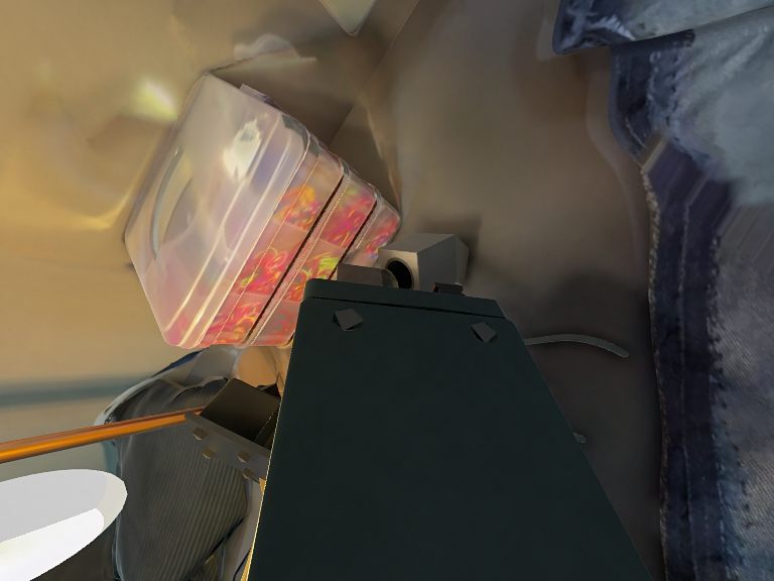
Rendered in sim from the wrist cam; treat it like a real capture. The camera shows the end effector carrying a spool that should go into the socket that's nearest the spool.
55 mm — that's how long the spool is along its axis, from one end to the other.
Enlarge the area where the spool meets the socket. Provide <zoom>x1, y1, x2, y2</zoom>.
<zoom>320, 230, 430, 340</zoom>
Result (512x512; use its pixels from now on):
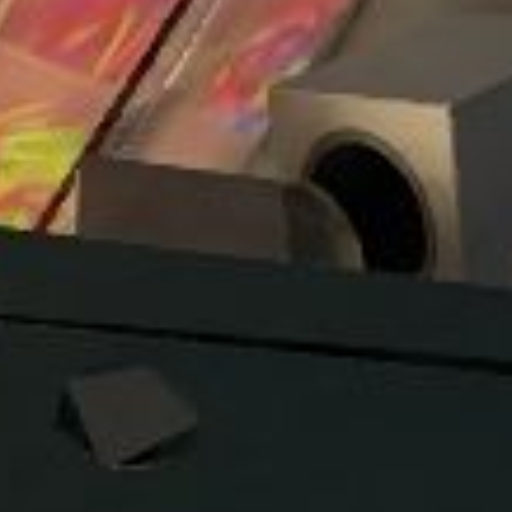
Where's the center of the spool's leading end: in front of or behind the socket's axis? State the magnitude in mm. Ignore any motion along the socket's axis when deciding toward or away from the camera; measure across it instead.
5.3 mm behind
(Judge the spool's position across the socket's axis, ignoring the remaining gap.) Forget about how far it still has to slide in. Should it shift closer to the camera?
Yes
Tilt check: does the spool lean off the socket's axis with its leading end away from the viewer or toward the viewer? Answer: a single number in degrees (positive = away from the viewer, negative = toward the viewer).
-1
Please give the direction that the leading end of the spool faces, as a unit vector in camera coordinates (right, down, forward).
[0.66, -0.38, 0.64]
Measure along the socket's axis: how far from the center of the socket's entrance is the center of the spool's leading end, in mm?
6.7 mm
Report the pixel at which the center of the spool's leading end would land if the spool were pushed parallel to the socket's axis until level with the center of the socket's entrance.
(341, 233)
